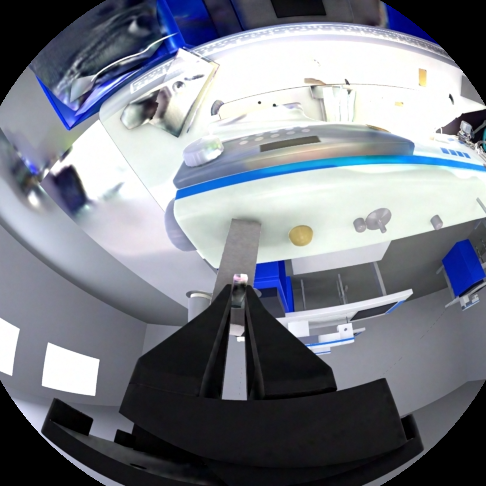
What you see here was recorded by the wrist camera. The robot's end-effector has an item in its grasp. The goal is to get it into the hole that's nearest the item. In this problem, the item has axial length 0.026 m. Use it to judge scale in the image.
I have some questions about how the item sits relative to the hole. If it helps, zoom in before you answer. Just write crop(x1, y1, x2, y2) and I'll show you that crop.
crop(170, 230, 270, 330)
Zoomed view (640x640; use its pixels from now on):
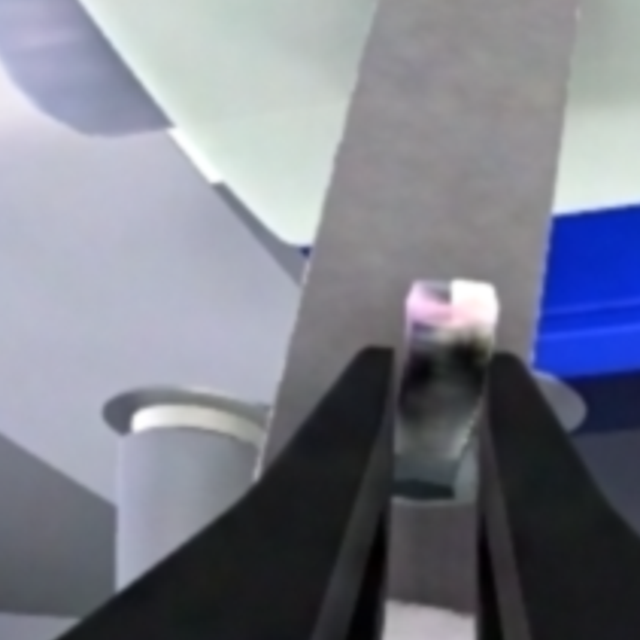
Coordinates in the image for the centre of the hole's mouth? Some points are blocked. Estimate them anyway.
(422, 466)
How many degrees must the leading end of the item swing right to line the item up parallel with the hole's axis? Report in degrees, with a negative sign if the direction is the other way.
-2
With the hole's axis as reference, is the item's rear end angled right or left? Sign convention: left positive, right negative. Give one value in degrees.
+2
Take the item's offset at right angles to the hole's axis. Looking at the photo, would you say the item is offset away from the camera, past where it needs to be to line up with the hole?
Yes
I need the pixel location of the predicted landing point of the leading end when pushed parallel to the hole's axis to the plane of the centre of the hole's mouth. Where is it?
(426, 445)
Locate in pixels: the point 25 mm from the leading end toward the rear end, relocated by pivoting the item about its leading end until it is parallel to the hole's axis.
(455, 336)
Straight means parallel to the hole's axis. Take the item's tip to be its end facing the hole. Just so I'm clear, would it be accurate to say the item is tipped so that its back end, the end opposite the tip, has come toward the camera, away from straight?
No
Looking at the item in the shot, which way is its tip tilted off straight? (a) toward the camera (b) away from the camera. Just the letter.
a
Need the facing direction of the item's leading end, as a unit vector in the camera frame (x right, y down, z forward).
[-0.10, 0.67, 0.74]
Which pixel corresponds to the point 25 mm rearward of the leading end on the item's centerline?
(451, 309)
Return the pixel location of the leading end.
(428, 438)
